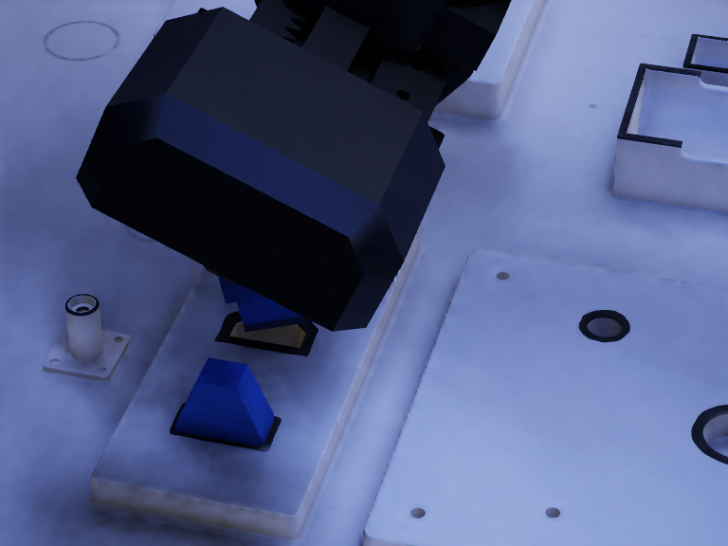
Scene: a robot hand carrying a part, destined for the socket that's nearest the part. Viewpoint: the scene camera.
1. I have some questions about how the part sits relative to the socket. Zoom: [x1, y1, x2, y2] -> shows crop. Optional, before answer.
[200, 250, 360, 410]
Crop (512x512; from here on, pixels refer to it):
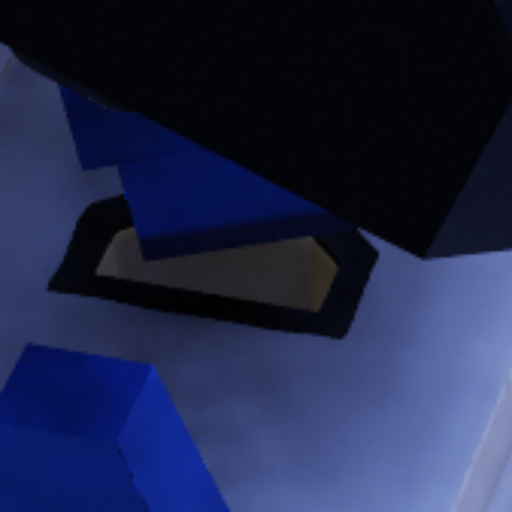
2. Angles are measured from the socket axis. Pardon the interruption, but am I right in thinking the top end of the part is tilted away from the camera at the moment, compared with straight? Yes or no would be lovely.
Yes
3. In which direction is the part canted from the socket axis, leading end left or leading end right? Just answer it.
Right
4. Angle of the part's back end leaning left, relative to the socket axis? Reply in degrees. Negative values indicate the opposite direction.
11.4
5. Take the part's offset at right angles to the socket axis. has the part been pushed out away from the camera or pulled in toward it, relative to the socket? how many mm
pulled in toward the camera, 2 mm
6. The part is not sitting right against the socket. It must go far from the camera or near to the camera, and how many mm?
Far from the camera, by 2 mm.
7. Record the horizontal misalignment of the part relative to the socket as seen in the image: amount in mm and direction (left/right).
2 mm right
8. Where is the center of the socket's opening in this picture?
[224, 256]
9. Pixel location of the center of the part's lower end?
[253, 217]
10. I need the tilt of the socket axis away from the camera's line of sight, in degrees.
51.1
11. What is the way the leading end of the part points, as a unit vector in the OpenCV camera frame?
[0.20, 0.82, 0.53]
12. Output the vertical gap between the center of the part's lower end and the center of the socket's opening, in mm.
5
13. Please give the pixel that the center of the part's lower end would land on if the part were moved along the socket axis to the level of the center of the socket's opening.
[255, 269]
